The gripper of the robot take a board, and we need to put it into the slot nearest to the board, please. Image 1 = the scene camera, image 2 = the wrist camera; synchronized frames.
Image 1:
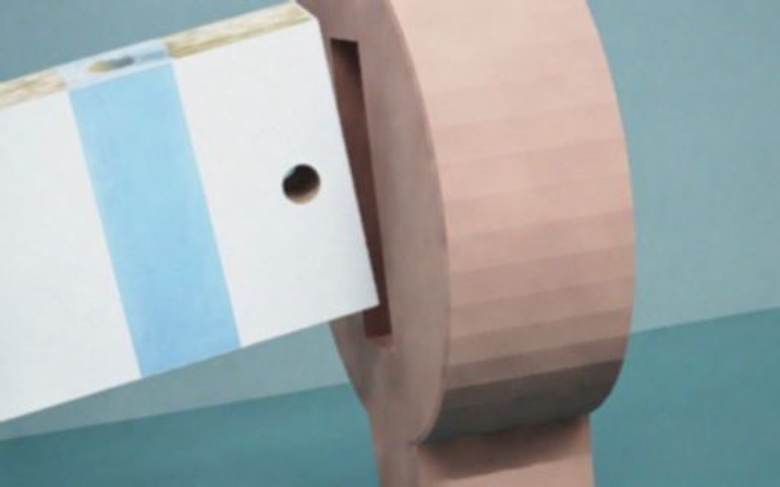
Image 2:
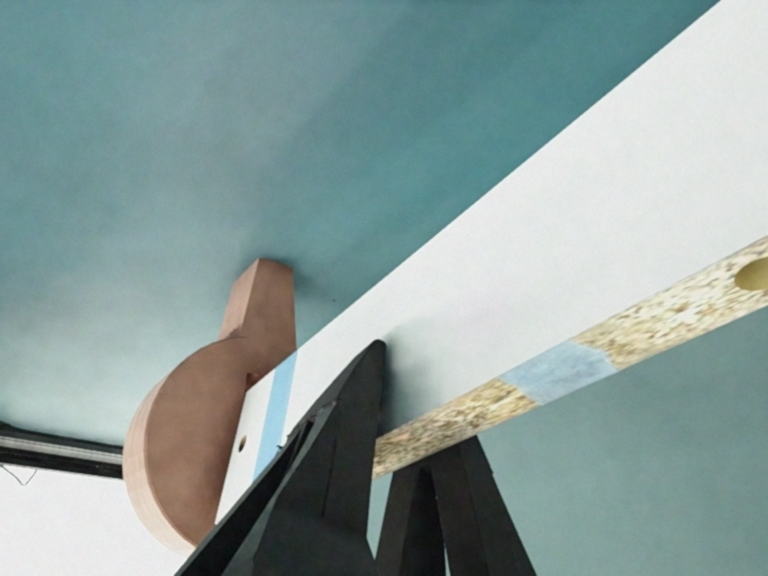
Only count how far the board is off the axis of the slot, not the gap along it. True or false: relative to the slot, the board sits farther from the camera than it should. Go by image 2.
False

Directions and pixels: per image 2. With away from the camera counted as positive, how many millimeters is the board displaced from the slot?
-8.9 mm

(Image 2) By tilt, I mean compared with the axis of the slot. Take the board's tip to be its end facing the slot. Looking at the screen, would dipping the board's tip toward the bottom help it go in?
No

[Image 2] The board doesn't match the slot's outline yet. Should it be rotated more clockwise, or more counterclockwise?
It should be rotated more counterclockwise.

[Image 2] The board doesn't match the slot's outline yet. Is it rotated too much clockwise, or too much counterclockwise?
It's rotated too much clockwise.

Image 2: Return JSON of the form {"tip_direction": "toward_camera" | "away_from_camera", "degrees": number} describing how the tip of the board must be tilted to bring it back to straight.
{"tip_direction": "away_from_camera", "degrees": 5}

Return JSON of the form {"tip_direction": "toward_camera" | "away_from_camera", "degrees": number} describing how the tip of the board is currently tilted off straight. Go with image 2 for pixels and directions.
{"tip_direction": "toward_camera", "degrees": 5}

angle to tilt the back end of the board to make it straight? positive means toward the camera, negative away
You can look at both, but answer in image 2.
+5°

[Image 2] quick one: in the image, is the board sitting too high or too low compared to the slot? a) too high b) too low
b

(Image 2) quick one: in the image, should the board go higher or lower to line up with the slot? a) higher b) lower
a
